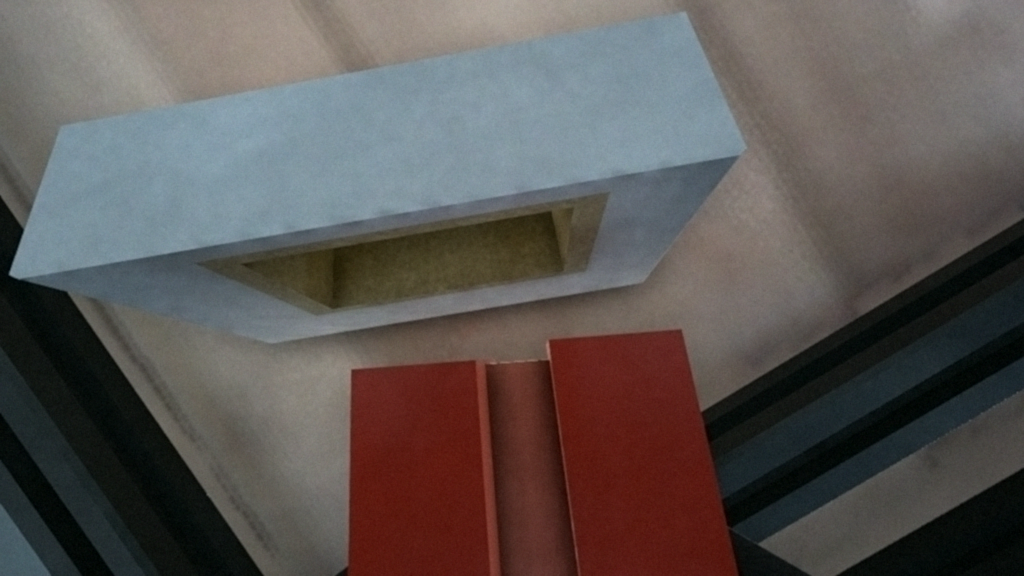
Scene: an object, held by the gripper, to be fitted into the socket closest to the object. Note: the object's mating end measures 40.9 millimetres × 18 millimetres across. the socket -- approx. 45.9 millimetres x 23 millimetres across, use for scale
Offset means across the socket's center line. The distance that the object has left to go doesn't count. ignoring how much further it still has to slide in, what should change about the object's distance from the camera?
make it farther

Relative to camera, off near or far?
Near

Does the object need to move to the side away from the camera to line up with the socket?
Yes

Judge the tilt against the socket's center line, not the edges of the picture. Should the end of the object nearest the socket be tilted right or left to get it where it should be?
left

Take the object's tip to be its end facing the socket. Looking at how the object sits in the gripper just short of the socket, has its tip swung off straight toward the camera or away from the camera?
Its tip has swung 8.6° toward the camera.

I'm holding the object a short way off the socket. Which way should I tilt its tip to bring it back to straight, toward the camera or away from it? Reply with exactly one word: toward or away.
away

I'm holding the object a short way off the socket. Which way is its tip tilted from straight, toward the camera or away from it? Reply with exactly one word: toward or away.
toward

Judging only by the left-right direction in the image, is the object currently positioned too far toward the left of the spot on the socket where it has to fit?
No
